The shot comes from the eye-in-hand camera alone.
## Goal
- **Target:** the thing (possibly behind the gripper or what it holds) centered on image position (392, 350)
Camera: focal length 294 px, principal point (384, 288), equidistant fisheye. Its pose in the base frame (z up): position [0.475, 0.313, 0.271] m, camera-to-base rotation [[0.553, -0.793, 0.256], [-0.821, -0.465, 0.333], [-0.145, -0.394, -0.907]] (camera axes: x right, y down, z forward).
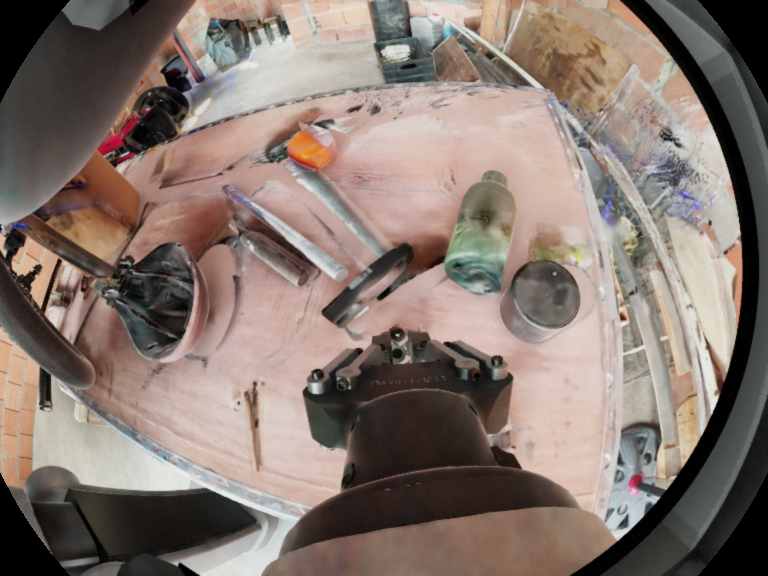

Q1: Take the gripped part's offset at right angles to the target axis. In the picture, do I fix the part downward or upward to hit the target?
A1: Fix it downward in the picture.
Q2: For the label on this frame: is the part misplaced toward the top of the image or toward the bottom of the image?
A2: Top
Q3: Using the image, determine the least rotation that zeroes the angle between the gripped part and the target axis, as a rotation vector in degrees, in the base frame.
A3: [0, -10, 0]
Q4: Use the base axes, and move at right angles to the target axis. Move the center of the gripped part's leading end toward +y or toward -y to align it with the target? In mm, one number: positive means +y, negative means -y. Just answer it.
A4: 1.7
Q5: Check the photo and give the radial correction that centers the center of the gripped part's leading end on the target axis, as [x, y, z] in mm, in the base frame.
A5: [-10.0, 1.7, 0.0]
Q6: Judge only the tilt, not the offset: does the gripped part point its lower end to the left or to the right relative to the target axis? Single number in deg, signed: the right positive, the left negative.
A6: -6
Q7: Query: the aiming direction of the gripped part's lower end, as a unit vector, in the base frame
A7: [-0.18, 0.00, -0.98]
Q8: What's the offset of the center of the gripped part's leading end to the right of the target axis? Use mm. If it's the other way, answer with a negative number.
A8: 7.0
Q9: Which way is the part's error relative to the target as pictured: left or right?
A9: Right
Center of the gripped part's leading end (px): (398, 337)
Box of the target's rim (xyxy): [378, 336, 407, 365]
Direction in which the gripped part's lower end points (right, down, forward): [0.04, 0.53, 0.85]
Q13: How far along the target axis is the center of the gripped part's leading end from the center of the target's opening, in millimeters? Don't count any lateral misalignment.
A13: Unclear from nearly end-on: about 4 to 30 mm. A side view would help.
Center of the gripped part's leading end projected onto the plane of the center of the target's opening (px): (400, 342)
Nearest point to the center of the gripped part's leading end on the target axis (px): (389, 346)
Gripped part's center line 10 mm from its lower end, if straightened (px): (397, 334)
